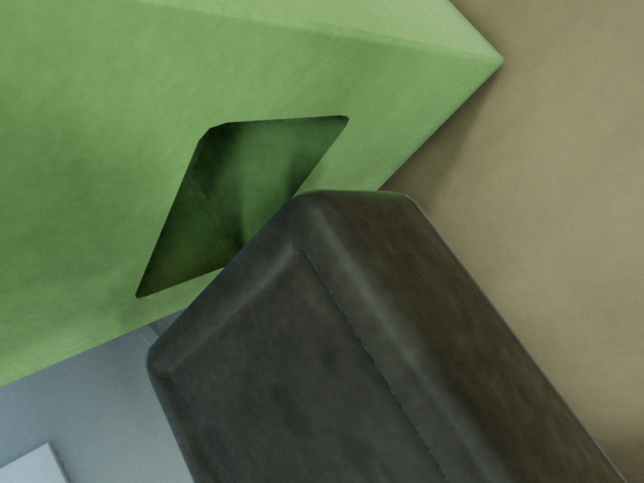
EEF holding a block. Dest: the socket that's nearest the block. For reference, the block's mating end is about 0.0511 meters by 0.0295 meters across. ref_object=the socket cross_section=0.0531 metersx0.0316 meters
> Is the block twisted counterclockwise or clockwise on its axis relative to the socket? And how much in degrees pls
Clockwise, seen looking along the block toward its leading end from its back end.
Clockwise, 12°
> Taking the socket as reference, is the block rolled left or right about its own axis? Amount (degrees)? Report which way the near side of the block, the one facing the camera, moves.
Right, 12°
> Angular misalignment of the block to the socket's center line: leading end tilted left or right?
Right
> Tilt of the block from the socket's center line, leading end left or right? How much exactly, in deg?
Right, 2°
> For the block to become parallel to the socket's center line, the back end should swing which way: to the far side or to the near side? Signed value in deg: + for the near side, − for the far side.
-3
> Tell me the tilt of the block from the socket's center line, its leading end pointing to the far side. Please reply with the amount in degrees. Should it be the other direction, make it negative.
3
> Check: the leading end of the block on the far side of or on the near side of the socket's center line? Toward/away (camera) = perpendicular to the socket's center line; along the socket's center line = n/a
Near side
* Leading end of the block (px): (265, 269)
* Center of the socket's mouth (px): (232, 217)
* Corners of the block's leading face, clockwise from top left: (297, 179), (396, 184), (249, 313), (138, 351)
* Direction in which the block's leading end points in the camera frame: [-0.51, -0.81, 0.28]
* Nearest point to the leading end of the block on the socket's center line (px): (269, 275)
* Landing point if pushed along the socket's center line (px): (225, 207)
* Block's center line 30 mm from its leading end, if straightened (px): (362, 423)
